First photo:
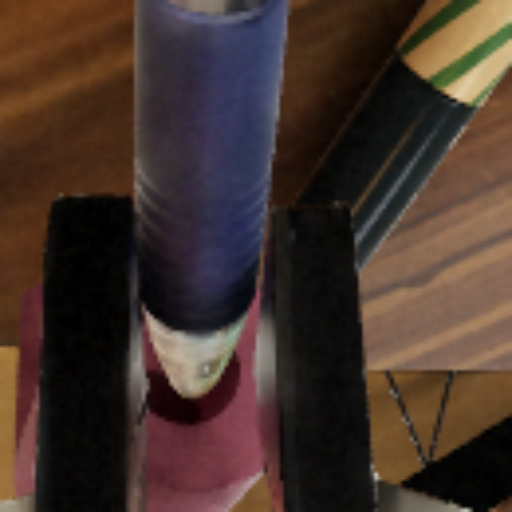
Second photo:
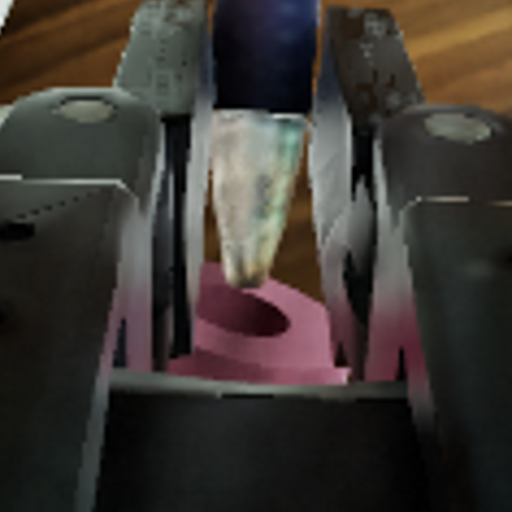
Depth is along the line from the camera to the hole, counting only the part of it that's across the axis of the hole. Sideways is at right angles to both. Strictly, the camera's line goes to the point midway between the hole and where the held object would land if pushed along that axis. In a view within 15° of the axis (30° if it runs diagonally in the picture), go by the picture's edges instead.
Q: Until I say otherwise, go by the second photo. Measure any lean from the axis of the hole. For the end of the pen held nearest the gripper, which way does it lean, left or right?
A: left
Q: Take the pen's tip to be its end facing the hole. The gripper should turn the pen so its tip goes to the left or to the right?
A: So the tip goes to the left.
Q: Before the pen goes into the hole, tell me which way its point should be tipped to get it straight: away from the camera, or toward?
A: Away
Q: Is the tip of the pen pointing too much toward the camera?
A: Yes
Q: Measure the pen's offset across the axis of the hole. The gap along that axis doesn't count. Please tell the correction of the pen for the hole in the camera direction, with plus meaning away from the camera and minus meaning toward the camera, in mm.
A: +3.4 mm
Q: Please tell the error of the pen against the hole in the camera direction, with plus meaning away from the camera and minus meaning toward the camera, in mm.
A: -3.4 mm
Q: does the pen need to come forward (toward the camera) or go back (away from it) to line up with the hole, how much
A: back, 3.4 mm
